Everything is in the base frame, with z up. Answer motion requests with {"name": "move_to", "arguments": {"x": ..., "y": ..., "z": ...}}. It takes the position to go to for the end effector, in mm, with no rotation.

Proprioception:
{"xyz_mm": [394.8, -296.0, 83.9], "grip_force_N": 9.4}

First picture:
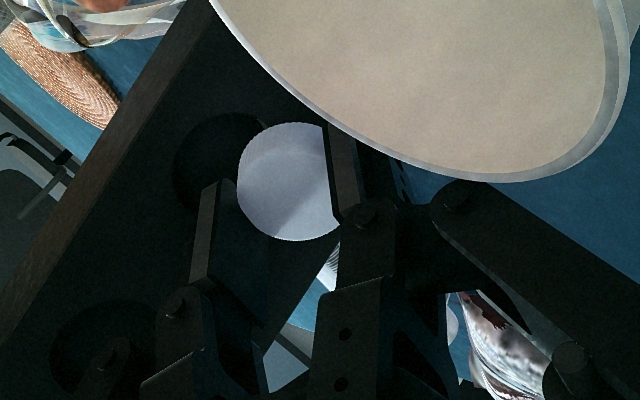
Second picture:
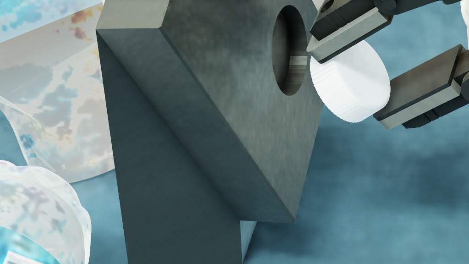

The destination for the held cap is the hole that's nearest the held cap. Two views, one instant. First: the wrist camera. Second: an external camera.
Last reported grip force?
9.4 N
